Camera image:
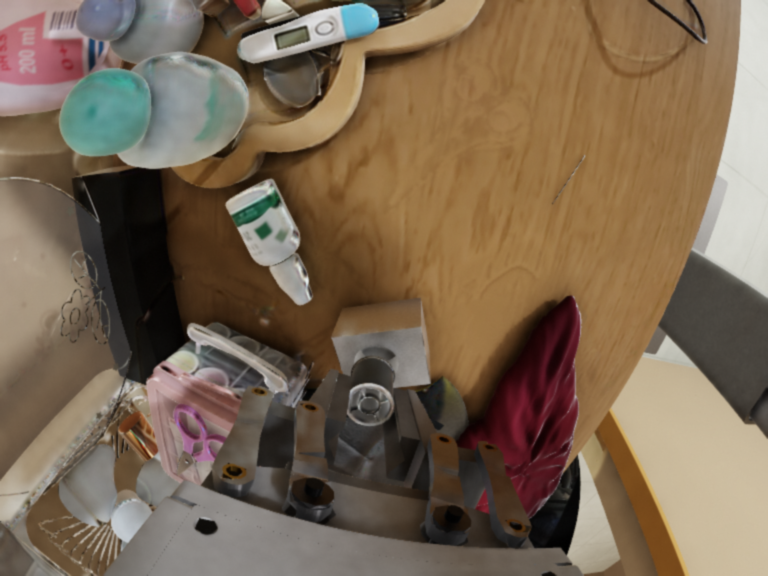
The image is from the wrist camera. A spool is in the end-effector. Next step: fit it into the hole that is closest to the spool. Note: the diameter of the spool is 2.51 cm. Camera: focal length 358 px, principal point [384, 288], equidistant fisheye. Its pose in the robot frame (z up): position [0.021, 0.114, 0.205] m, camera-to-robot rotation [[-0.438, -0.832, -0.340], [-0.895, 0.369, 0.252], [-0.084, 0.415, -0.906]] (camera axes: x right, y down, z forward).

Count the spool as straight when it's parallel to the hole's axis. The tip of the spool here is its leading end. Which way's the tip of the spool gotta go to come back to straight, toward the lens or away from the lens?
Toward

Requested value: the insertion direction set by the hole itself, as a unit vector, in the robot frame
[0.00, 0.00, -1.00]

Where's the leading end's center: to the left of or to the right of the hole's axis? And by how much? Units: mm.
Left, 1 mm

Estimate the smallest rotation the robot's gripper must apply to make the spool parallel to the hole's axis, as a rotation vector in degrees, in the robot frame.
[-8, -9, 0]

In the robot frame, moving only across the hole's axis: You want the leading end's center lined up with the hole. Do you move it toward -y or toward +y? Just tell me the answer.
-y

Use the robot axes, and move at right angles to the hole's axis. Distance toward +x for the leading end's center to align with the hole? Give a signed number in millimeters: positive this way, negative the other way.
0
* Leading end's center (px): [372, 375]
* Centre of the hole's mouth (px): [376, 363]
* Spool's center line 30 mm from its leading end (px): [369, 402]
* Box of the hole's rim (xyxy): [354, 345, 398, 380]
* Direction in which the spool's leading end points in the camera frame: [0.02, -0.22, 0.98]
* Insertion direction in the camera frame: [0.08, -0.41, 0.91]
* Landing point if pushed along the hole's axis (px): [374, 364]
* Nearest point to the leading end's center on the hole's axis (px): [374, 375]
